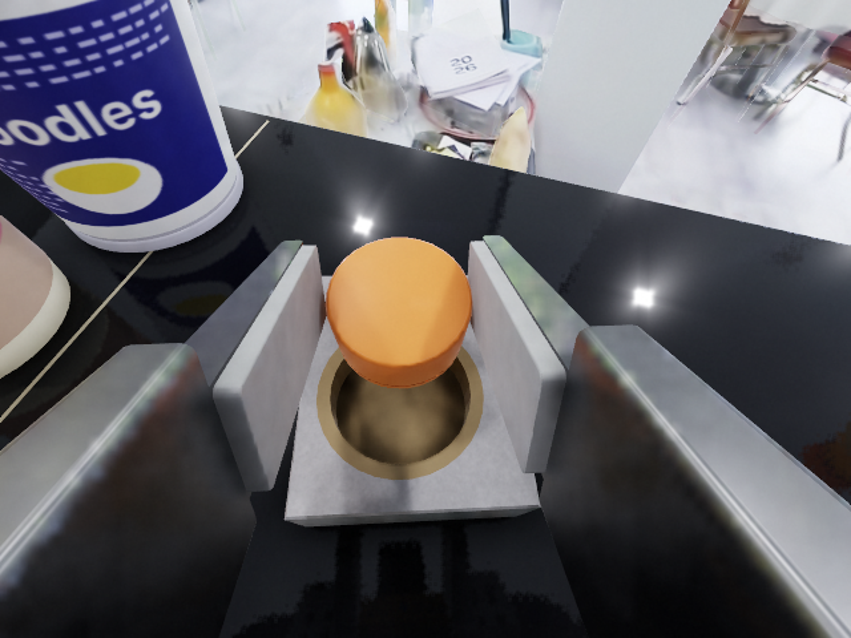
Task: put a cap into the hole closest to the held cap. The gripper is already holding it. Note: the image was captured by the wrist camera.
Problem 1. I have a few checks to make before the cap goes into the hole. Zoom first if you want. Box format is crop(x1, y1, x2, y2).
crop(220, 150, 560, 490)
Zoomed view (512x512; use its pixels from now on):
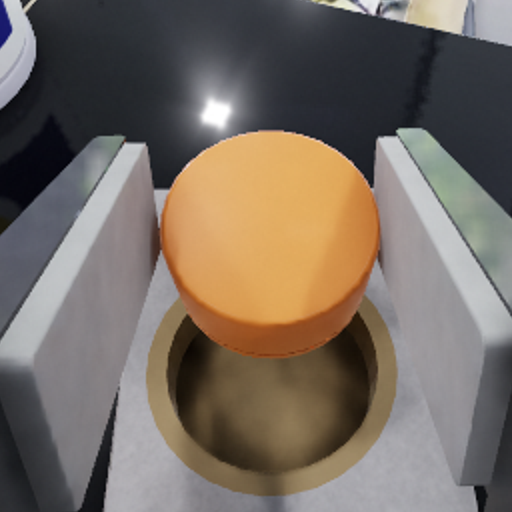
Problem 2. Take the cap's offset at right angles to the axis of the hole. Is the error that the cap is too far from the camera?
Yes
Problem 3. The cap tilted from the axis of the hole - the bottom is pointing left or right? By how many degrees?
0°
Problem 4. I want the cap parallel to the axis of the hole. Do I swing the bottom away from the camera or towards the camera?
Towards
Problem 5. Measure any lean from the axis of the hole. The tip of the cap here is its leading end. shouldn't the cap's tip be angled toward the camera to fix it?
yes
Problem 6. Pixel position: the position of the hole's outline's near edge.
(274, 473)
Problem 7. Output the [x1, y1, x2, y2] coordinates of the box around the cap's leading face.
[177, 184, 366, 359]
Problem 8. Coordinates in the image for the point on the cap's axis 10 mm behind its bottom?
(272, 241)
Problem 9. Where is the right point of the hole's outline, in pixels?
(377, 360)
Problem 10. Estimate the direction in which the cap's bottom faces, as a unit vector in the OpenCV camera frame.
[-0.05, 0.40, 0.92]
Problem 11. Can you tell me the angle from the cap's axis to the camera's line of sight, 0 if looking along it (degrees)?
22°
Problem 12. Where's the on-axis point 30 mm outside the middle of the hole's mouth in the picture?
(272, 280)
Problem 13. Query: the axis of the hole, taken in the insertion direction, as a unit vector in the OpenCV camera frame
[-0.05, 0.53, 0.85]
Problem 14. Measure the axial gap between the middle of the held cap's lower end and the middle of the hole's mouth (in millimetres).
12.3 mm
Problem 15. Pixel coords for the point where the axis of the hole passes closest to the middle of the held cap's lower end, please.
(272, 334)
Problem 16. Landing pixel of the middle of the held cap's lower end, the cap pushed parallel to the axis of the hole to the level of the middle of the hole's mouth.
(273, 299)
